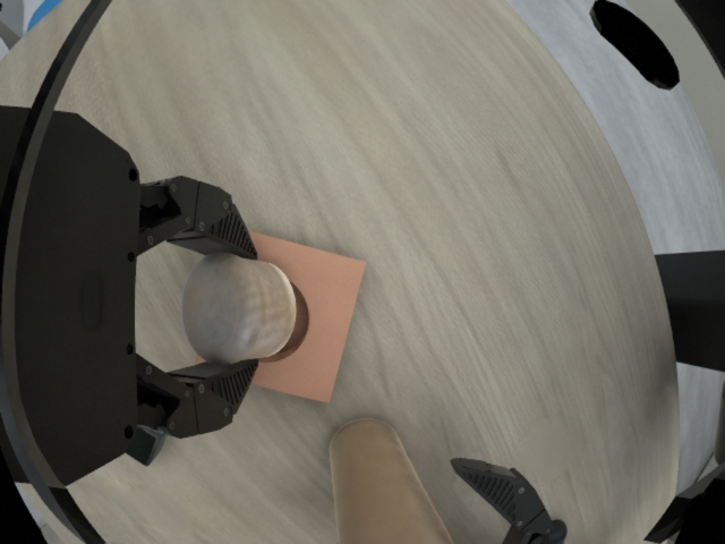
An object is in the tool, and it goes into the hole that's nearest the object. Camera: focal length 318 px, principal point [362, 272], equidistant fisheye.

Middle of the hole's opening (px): [263, 318]

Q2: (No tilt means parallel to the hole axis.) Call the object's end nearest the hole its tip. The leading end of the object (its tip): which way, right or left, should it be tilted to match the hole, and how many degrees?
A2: Left, 31°

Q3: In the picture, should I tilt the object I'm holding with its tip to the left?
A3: Yes
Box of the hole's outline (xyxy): [220, 271, 309, 362]
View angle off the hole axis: 13°
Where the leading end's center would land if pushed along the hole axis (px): [263, 307]
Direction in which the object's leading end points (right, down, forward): [0.40, 0.10, 0.91]

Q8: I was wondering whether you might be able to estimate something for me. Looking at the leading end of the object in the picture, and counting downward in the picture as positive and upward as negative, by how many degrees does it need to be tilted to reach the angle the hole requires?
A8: -5°

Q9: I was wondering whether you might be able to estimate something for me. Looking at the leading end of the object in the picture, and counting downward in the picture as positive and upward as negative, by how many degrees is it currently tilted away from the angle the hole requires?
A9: +5°
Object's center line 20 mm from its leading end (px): [237, 309]
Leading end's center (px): [258, 309]

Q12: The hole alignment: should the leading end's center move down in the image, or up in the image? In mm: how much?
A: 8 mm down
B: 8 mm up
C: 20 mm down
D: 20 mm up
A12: A
